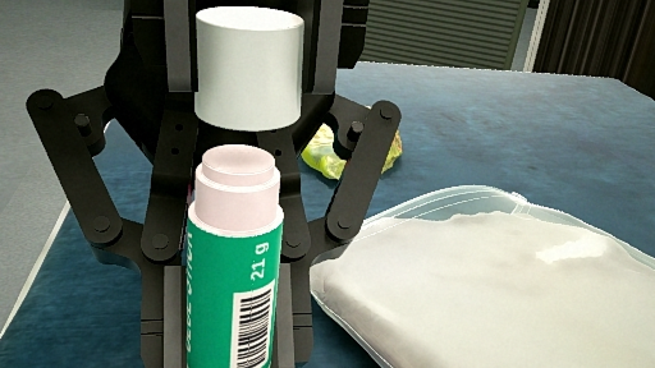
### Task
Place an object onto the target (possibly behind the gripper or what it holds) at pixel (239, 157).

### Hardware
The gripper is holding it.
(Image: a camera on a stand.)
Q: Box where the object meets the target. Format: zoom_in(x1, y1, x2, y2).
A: zoom_in(70, 0, 340, 270)
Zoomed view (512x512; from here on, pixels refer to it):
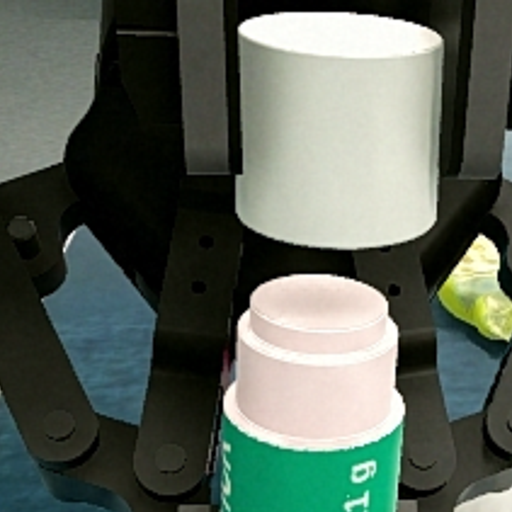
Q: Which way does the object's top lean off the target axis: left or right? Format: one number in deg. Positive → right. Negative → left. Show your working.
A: Bottom at (337,213)
20 mm back along its center line: (340,62)
If it were straight, that would be at (344,63)
The difference has a component of 3.4 px left
At about 8.03 px/mm, that's 3.4 / 8.03 = 0.4 mm
Its top leans asin(0.4 / 20) = 1° that way, so its bottom points right
Answer: -1
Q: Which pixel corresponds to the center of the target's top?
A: (320,299)
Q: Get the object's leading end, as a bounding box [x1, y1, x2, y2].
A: [236, 181, 436, 250]
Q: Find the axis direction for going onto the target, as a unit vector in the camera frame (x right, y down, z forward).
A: [-0.10, 0.89, 0.44]
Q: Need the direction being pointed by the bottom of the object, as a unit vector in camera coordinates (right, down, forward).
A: [-0.08, 0.90, 0.44]
